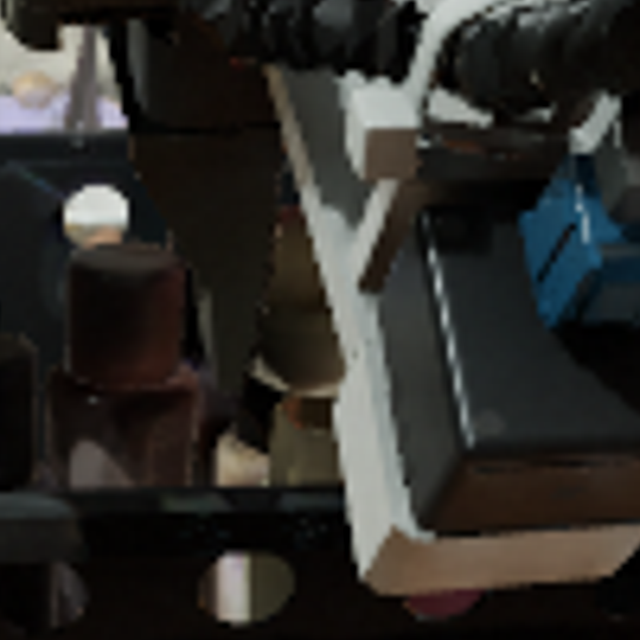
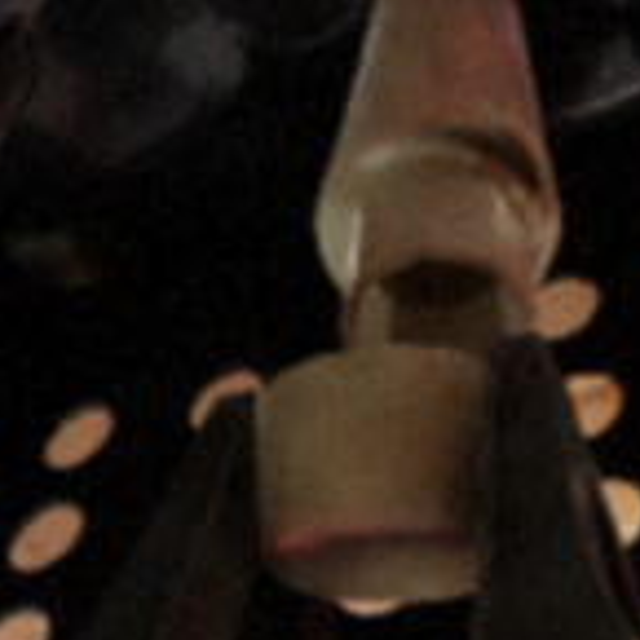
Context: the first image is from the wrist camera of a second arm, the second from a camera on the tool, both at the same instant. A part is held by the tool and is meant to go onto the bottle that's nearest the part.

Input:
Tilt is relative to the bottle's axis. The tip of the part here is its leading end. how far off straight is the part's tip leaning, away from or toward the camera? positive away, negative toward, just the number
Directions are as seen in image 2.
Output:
-24°
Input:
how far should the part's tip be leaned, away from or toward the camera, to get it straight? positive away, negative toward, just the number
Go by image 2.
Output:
+24°
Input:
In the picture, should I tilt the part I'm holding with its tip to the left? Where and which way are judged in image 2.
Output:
No
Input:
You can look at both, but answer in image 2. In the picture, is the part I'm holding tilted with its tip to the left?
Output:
Yes
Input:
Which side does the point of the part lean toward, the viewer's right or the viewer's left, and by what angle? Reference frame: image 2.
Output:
The viewer's left, 4°
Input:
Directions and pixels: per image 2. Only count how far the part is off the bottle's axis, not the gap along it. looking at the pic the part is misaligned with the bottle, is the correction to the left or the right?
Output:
to the right
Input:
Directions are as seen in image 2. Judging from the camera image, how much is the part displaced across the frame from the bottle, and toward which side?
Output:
5.5 mm toward the left
